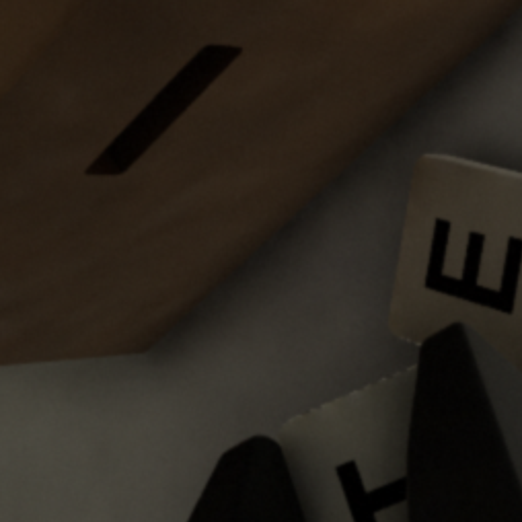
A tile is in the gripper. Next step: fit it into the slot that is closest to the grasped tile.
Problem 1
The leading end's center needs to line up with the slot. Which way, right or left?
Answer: left

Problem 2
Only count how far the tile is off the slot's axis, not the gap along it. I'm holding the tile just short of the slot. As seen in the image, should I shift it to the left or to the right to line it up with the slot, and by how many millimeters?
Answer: To the left, 6.1 mm

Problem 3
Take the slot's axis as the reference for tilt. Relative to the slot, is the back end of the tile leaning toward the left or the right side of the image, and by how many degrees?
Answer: Toward the left side, 7 degrees

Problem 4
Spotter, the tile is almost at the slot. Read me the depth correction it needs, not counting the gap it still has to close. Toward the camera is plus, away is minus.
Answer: +6.1 mm

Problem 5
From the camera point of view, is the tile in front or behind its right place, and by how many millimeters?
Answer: Behind, 6.1 mm

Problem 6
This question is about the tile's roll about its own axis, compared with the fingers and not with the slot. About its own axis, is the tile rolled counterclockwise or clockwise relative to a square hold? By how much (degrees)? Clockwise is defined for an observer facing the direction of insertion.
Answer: clockwise, 18°

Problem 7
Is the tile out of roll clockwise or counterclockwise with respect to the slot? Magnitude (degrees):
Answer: clockwise, 28°

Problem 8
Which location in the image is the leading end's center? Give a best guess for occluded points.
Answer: (376, 387)

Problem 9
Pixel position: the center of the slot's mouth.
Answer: (161, 112)

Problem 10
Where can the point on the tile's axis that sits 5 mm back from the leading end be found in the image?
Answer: (396, 440)

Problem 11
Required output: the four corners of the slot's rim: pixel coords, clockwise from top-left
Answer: (205, 43), (246, 47), (121, 175), (80, 174)

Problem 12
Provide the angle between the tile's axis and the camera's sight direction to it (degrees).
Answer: 74°

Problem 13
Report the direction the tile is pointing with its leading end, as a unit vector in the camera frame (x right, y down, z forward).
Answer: [-0.31, -0.84, 0.45]

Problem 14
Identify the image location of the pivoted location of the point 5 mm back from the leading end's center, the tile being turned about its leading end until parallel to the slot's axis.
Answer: (402, 438)

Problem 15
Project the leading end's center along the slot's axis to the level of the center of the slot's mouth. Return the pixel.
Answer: (232, 108)
